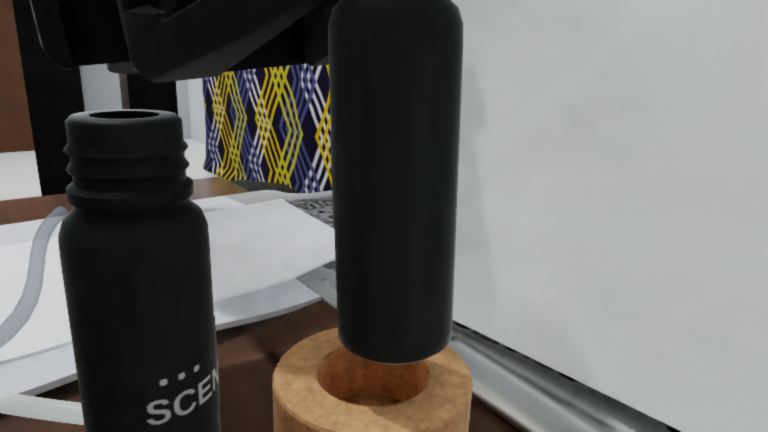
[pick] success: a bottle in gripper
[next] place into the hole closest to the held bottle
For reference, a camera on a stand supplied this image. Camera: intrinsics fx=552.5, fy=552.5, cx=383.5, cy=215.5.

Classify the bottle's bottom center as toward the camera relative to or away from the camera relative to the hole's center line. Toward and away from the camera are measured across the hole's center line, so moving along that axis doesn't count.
toward
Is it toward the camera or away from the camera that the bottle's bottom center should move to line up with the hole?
away
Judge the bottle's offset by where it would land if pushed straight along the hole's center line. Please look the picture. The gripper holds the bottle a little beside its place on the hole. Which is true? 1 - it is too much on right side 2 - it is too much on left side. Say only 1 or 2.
1
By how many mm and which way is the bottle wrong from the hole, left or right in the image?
4.4 mm right
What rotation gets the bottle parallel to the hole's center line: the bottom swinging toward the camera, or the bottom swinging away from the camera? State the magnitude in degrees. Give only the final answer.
toward, 1°
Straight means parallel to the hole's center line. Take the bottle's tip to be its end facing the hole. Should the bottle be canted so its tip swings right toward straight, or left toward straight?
Left
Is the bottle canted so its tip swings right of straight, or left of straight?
Right
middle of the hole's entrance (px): (373, 370)
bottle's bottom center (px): (394, 337)
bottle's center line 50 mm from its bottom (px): (395, 92)
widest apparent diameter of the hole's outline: 114 px
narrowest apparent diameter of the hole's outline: 64 px
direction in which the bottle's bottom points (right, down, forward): [0.00, 0.95, 0.31]
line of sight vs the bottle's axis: 59°
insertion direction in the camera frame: [-0.03, 0.96, 0.29]
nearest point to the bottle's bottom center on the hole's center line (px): (374, 328)
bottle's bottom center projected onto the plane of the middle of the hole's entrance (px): (392, 381)
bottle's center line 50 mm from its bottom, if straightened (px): (405, 92)
